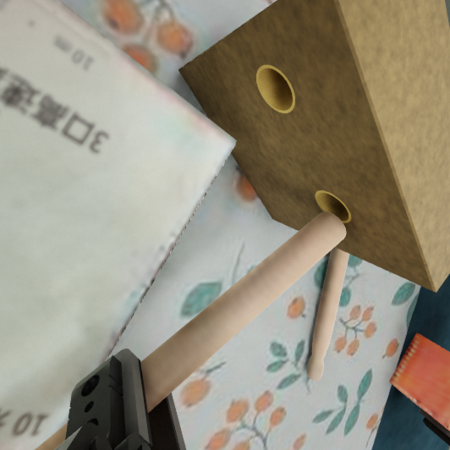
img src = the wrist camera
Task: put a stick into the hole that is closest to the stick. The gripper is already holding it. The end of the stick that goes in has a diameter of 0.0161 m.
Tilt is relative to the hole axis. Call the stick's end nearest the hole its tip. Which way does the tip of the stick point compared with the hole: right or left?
Right
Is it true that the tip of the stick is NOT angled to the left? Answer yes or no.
yes
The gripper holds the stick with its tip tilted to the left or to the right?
The tip is tilted to the right.
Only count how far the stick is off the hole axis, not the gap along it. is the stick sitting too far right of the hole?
yes
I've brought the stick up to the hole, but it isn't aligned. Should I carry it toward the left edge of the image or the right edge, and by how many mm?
The left edge, 6 mm
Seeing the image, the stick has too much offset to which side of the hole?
The right
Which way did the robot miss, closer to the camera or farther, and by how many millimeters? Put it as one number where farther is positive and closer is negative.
+4 mm
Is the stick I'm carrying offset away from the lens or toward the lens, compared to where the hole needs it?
It's offset away from the lens.
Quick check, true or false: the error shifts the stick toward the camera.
False
